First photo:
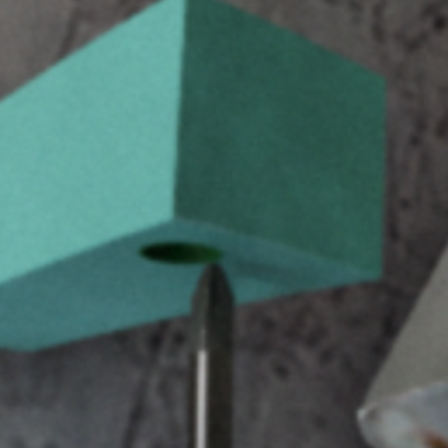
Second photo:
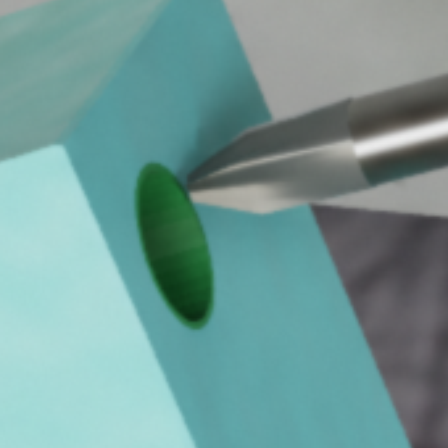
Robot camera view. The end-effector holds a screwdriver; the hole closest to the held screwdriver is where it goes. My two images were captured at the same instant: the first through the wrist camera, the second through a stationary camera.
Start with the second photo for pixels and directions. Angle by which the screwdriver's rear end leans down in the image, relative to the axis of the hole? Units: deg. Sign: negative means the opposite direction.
2
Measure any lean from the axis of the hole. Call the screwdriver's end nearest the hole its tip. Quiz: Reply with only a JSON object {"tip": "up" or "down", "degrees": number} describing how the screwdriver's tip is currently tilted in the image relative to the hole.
{"tip": "up", "degrees": 2}
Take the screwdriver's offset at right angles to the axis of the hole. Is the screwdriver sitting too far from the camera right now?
Yes
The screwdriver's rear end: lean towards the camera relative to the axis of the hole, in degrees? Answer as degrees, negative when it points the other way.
-6
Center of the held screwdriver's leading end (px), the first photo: (213, 263)
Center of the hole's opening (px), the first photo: (180, 253)
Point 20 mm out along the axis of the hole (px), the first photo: (173, 403)
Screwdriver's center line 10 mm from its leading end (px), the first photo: (212, 338)
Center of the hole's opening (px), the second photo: (175, 245)
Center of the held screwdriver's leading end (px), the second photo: (189, 188)
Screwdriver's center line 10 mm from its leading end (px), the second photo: (334, 150)
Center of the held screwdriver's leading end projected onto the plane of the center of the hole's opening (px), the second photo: (174, 192)
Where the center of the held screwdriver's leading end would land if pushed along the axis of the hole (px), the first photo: (213, 255)
